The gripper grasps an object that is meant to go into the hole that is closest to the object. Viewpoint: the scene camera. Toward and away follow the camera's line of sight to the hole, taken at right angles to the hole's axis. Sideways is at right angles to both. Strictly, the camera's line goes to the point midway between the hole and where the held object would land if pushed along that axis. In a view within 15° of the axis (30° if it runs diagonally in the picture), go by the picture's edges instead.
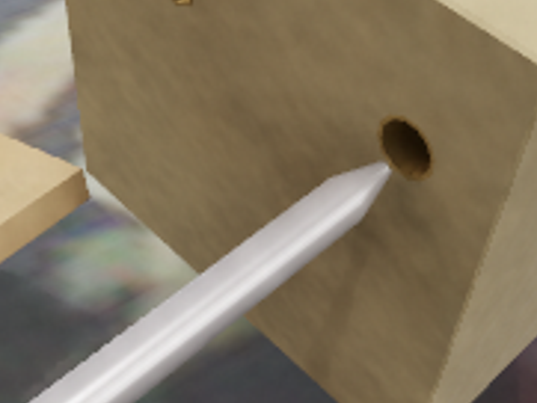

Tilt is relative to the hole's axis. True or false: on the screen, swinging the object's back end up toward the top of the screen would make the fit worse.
False
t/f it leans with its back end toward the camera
false
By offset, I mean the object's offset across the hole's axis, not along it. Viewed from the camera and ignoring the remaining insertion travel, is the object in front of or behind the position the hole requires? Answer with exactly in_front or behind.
behind
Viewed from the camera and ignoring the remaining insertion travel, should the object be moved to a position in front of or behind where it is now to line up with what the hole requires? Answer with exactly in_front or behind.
in_front
